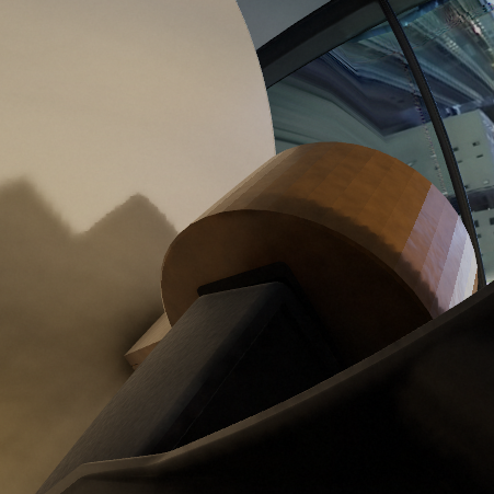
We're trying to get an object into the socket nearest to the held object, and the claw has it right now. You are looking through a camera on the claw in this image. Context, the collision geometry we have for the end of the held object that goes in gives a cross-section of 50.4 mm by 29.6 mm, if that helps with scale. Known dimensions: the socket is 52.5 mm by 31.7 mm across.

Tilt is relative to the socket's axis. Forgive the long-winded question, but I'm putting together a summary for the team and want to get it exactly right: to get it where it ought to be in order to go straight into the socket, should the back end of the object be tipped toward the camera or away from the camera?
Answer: Toward
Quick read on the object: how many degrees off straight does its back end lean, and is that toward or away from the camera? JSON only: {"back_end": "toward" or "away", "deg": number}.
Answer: {"back_end": "away", "deg": 6}
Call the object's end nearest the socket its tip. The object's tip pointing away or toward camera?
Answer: toward
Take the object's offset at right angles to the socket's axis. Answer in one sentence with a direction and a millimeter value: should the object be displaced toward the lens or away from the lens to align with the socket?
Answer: It should be displaced 12 mm away from the lens.
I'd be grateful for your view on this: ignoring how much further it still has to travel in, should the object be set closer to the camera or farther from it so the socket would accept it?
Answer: farther
